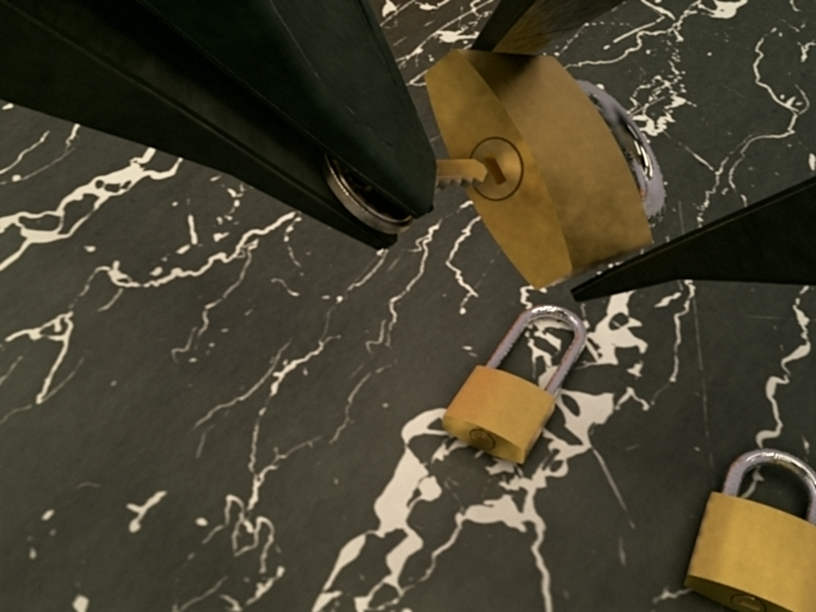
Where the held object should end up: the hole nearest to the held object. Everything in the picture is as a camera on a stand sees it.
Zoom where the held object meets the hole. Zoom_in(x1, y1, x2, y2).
zoom_in(400, 120, 500, 220)
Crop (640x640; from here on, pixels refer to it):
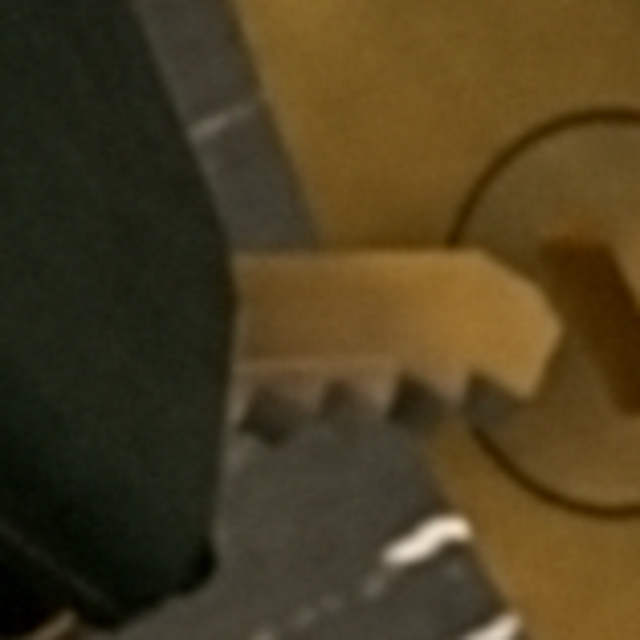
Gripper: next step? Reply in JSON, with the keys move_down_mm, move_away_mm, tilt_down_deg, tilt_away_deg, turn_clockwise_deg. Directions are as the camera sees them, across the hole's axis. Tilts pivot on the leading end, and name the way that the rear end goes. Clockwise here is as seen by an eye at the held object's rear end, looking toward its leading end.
{"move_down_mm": 0.1, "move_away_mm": -0.6, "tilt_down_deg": 3, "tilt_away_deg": 0, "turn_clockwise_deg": 8}
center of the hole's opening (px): [607, 315]
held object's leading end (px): [527, 321]
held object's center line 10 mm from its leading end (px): [331, 332]
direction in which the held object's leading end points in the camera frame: [0.60, -0.15, 0.79]
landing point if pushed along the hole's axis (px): [590, 313]
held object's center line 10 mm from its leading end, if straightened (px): [335, 348]
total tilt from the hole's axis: 3°
